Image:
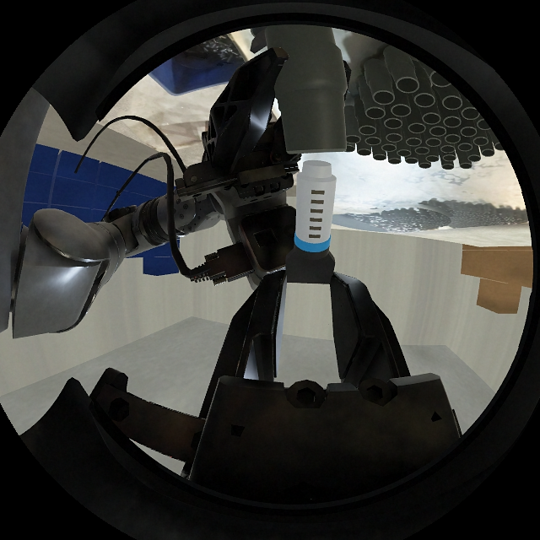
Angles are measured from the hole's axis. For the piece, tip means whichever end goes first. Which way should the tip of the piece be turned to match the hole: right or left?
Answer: Left

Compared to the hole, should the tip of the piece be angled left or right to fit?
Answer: Left.

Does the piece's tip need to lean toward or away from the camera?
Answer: It needs to lean away from the camera.
